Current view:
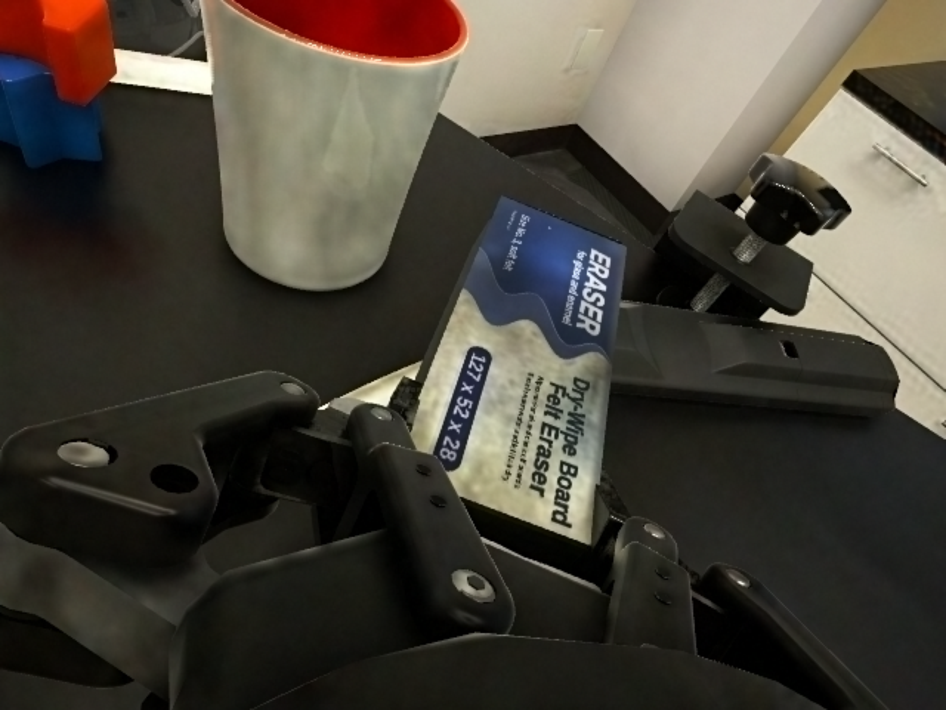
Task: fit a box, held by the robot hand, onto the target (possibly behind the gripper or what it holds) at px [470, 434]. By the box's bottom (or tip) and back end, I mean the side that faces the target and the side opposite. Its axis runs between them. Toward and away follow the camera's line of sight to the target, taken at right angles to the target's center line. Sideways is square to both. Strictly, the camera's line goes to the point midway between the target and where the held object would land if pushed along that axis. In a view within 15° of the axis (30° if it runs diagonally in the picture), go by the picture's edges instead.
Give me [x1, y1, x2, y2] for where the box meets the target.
[180, 140, 750, 710]
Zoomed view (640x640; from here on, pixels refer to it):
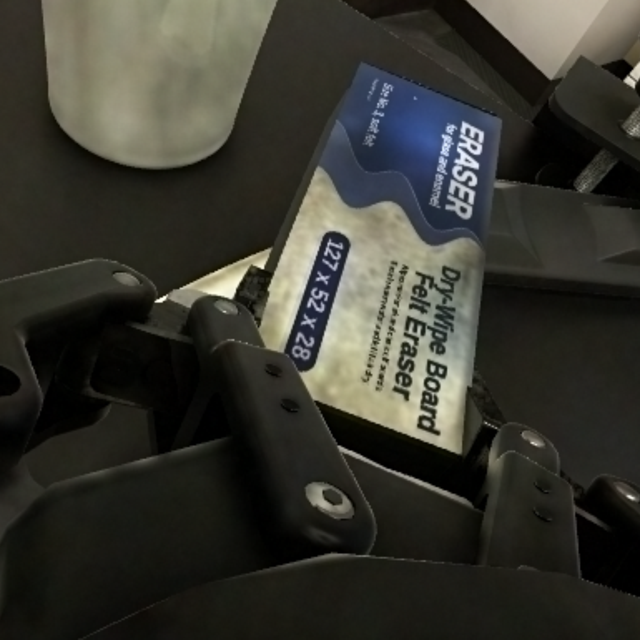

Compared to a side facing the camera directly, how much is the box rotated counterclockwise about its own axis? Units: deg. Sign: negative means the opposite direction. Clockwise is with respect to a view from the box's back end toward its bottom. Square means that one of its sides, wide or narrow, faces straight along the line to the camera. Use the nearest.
9.5

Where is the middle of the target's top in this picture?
[326, 330]

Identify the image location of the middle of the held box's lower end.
[359, 273]

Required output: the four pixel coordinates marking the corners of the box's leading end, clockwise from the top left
[328, 118], [463, 174], [407, 512], [193, 430]

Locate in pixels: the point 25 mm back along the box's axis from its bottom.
[388, 220]

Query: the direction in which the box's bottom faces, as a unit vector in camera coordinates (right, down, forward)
[-0.29, 0.62, 0.73]

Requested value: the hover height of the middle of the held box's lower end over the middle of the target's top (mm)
33.1 mm

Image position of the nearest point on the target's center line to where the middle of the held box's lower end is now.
[359, 274]

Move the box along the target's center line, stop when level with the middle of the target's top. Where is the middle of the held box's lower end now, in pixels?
[326, 329]
